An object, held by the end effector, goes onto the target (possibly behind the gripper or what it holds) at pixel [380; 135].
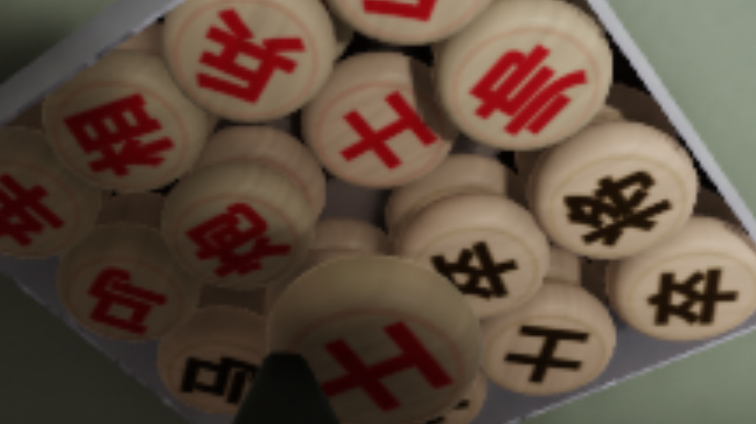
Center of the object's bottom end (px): (372, 318)
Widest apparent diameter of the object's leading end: 196 px
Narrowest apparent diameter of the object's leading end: 134 px

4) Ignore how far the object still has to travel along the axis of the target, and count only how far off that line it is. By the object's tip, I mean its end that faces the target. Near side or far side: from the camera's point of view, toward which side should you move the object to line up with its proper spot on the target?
Far side
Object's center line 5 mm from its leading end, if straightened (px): (374, 351)
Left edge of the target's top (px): (305, 138)

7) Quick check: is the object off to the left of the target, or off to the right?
It's off to the left.

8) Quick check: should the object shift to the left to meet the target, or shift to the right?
It should shift to the right.
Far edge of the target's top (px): (382, 192)
